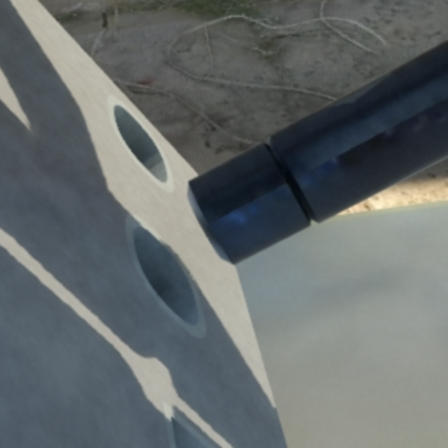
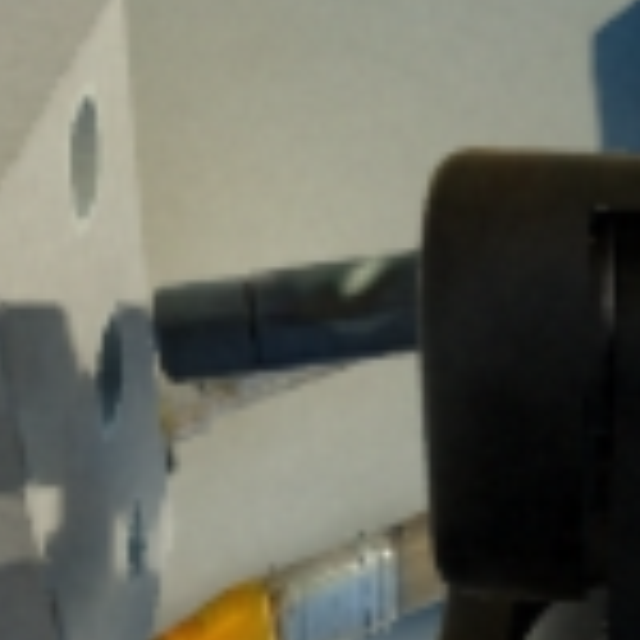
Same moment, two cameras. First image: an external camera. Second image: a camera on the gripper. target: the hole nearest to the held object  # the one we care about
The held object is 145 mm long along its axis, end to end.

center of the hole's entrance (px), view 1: [165, 274]
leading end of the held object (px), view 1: [203, 226]
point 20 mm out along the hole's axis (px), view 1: [309, 184]
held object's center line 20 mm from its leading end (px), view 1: [353, 148]
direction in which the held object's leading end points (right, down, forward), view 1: [-0.86, 0.48, 0.14]
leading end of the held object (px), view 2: [156, 336]
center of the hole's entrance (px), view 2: [110, 370]
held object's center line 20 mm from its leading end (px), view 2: [325, 313]
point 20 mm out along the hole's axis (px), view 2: [276, 379]
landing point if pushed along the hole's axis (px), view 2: [107, 334]
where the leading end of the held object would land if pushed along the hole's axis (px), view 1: [164, 251]
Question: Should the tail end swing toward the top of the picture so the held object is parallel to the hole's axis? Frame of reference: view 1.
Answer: yes
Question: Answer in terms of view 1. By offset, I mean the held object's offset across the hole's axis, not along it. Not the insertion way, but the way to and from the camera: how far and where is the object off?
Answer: 4.3 mm too far from the camera
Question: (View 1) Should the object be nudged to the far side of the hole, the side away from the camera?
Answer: No
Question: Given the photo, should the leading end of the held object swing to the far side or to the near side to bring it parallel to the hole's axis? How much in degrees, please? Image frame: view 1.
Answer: 10° to the far side
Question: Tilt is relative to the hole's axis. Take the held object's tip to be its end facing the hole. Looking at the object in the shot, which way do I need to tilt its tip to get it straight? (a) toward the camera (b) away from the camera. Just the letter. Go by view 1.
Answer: b
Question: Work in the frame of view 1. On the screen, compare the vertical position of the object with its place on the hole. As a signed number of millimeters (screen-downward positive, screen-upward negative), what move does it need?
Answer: +2.4 mm
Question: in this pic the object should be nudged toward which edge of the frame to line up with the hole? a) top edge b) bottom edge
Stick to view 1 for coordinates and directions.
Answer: b
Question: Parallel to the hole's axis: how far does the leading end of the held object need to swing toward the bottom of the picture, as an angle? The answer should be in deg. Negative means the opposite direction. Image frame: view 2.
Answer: -10
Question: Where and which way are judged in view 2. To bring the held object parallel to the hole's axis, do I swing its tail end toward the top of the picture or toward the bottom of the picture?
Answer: down
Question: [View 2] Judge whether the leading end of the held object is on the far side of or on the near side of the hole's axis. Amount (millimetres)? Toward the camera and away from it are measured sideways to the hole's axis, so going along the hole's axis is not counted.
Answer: 2.4 mm to the near side
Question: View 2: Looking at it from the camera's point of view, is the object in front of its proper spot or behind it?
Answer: front
